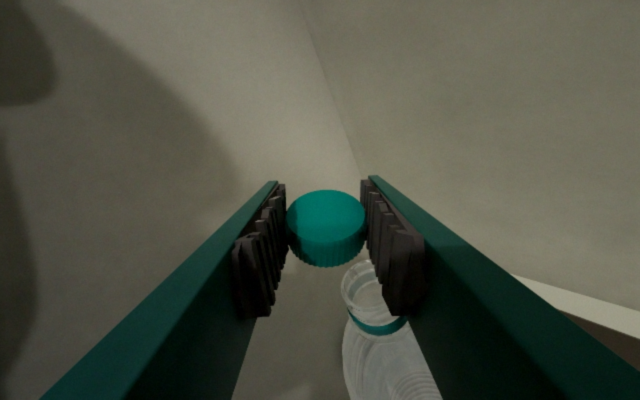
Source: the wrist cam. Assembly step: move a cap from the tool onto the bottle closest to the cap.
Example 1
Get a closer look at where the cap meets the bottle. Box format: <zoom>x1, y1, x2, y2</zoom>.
<zoom>300, 160, 490, 350</zoom>
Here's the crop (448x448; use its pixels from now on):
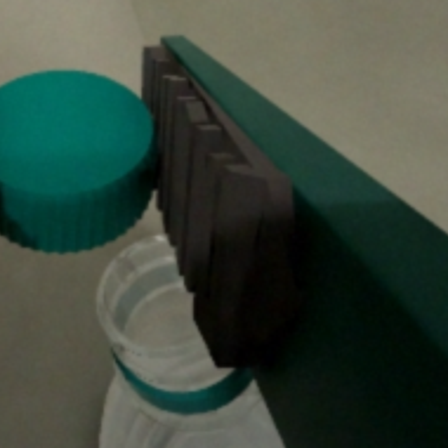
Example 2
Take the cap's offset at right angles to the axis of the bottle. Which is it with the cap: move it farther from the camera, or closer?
Move it closer to the camera, 3.3 mm.
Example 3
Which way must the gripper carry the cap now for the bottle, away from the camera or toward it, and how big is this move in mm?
Toward the camera, 3.3 mm.
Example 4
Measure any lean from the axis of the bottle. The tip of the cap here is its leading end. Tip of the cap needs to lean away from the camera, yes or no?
No
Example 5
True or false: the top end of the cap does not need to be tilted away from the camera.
False
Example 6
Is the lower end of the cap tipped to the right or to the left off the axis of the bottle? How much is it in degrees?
Left, 17°
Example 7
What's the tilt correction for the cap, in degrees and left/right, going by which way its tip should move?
17° right
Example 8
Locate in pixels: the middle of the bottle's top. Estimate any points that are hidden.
[161, 284]
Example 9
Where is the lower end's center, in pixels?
[61, 172]
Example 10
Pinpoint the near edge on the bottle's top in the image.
[195, 347]
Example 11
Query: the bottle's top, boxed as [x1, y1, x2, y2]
[95, 230, 237, 355]
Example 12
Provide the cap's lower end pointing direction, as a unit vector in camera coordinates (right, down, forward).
[0.06, 0.79, 0.61]
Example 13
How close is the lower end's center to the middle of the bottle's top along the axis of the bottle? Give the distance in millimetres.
30.4 mm
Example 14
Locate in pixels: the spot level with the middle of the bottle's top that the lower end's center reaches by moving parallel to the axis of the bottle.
[120, 289]
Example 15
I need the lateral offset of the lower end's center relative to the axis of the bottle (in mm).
8.5 mm
